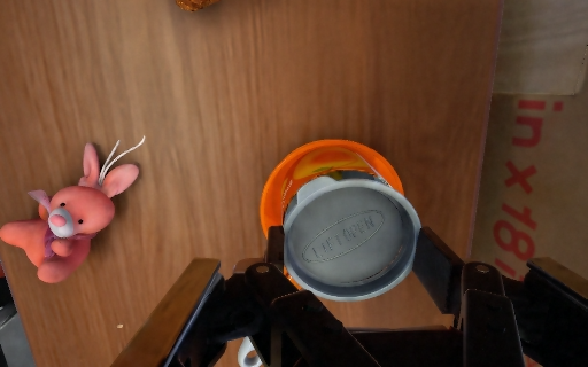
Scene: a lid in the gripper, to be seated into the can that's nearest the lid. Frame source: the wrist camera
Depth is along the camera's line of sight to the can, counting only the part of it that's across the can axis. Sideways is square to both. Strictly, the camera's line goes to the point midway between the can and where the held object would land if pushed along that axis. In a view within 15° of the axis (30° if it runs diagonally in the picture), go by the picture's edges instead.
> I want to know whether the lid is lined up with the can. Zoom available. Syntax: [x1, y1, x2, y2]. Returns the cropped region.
[220, 100, 460, 340]
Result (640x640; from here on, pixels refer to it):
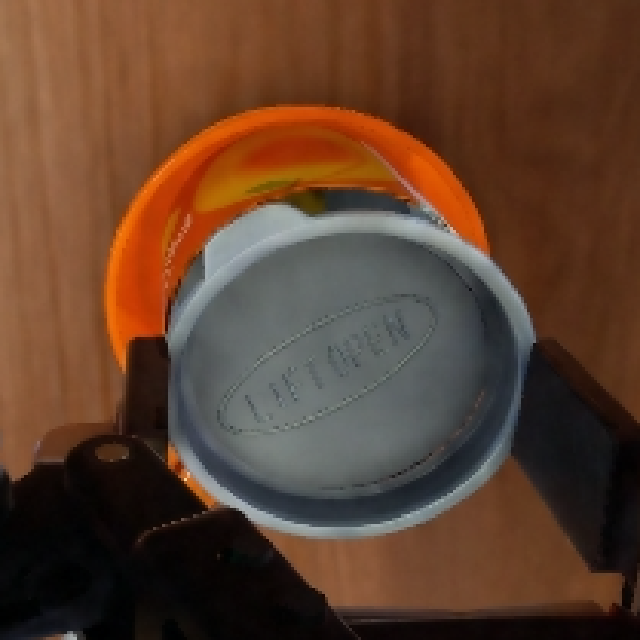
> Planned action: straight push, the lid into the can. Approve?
Not yet. Swing the lid's rear end 2.6° right and 4.1° toward the camera, pivoting on its leading end. Then push it straight in.
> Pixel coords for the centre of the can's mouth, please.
x=326, y=337
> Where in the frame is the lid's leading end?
x=338, y=363
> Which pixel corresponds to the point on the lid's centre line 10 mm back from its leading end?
x=348, y=393
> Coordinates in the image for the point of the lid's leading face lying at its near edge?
x=279, y=223
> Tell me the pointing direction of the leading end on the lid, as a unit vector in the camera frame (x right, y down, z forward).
[-0.03, -0.38, 0.92]
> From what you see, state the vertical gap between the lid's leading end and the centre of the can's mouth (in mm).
12 mm
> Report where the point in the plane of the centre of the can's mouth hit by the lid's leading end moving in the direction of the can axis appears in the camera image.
x=326, y=335
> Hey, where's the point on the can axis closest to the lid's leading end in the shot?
x=338, y=365
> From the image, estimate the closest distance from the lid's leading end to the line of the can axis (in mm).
0 mm
